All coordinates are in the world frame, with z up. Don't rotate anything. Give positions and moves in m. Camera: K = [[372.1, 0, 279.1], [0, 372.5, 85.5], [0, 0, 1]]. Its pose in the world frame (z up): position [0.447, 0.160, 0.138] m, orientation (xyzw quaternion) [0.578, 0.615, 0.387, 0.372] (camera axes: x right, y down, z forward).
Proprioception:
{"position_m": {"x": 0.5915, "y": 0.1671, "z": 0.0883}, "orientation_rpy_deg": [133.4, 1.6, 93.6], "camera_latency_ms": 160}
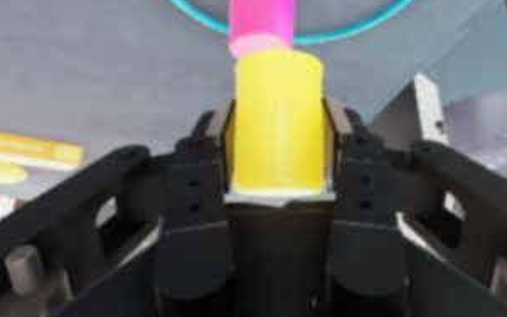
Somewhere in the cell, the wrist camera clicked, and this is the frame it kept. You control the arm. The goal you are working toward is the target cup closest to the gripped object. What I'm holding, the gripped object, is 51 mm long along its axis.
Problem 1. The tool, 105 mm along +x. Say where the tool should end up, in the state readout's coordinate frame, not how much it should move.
{"x": 0.6965, "y": 0.1671, "z": 0.0883}
